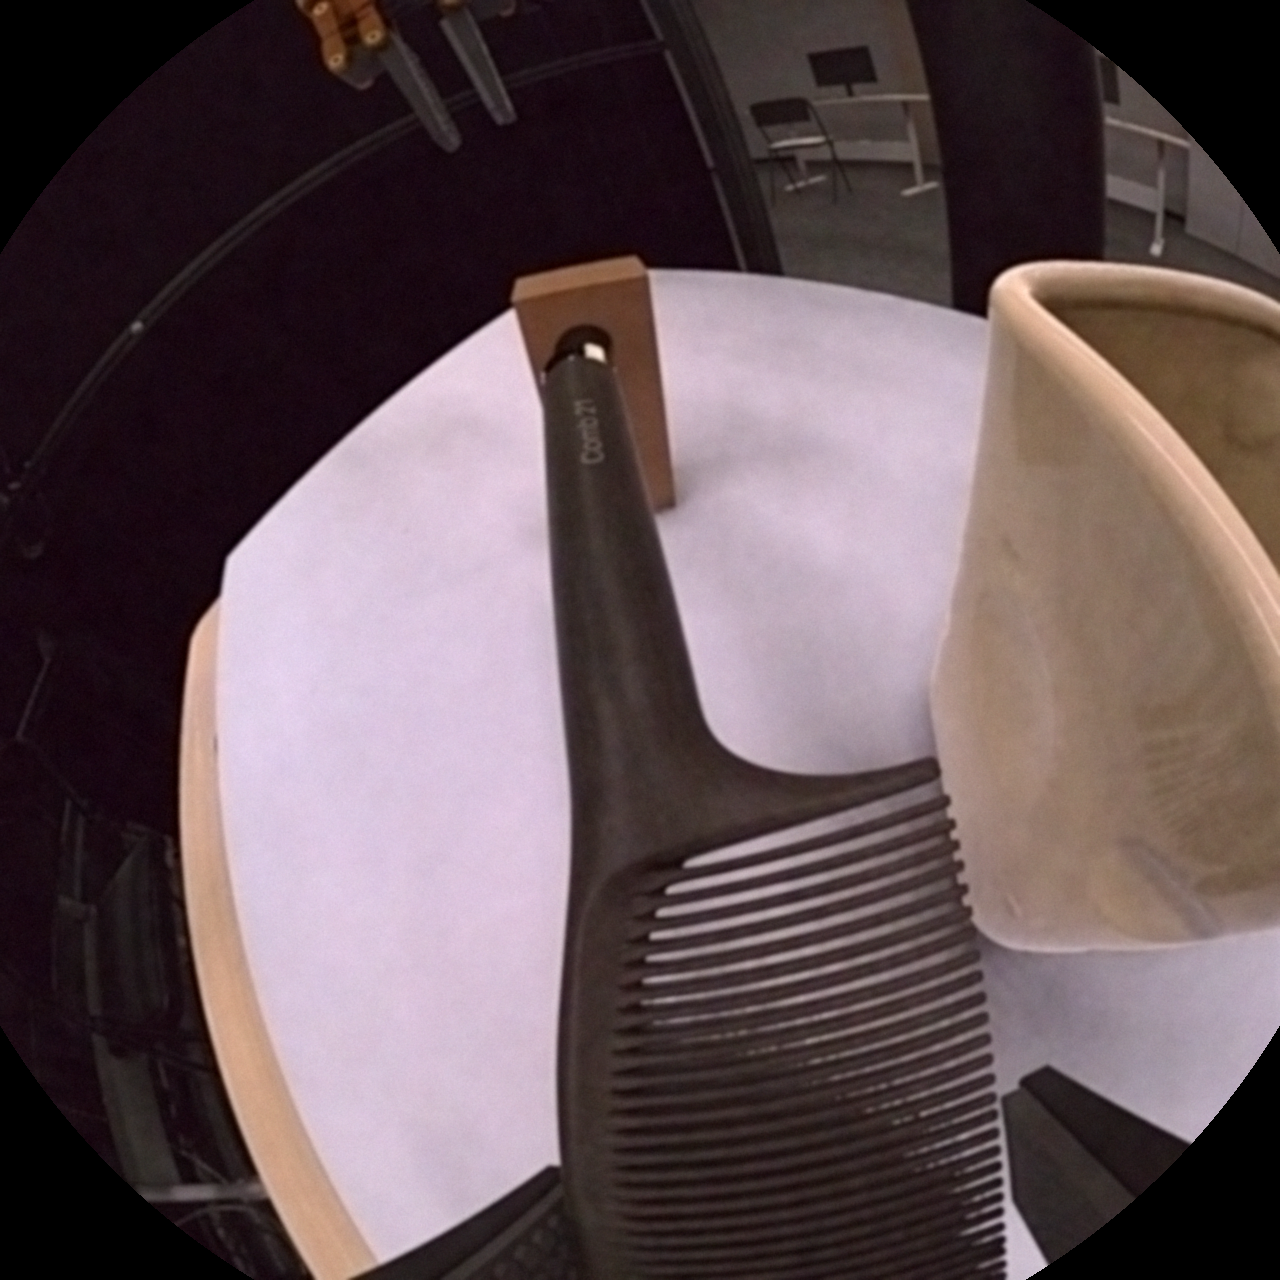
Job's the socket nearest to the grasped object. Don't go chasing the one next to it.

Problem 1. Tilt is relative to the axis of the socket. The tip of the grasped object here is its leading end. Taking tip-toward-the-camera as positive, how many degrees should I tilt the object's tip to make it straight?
-5 degrees
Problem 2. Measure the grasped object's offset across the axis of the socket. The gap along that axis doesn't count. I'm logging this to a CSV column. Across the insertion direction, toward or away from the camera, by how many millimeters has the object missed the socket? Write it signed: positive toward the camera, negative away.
7
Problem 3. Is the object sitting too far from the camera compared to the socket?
No
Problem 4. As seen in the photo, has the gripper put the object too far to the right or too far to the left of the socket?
It has put it too far to the left.
